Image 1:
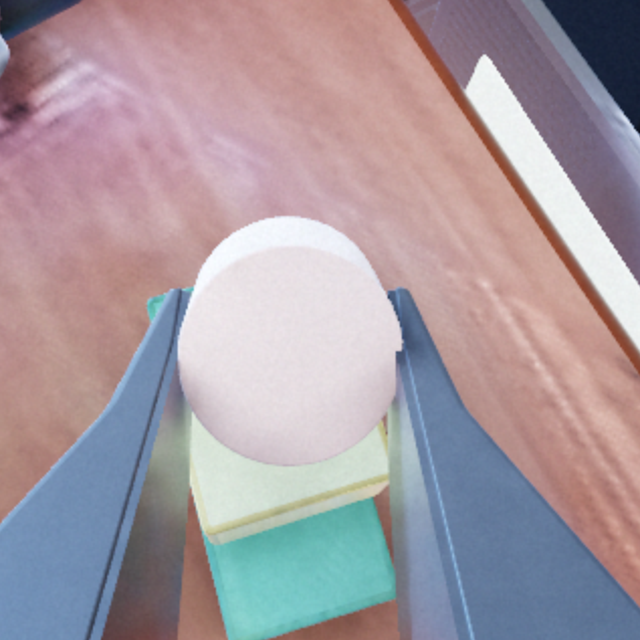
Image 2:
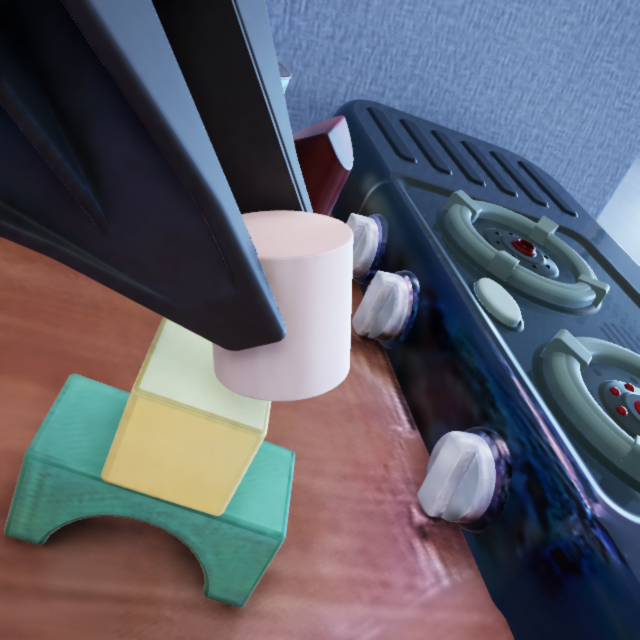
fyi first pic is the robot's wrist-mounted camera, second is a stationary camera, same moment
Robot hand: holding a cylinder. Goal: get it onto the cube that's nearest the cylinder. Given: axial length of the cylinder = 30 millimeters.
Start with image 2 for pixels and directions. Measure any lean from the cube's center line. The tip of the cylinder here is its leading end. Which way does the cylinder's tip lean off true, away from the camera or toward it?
Toward
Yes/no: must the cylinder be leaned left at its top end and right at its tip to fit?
no
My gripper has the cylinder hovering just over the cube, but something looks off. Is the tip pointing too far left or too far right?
Too far right.
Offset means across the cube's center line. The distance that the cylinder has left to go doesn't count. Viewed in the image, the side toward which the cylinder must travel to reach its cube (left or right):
Left
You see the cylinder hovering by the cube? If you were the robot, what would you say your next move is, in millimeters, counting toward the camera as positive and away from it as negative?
-3.2 mm
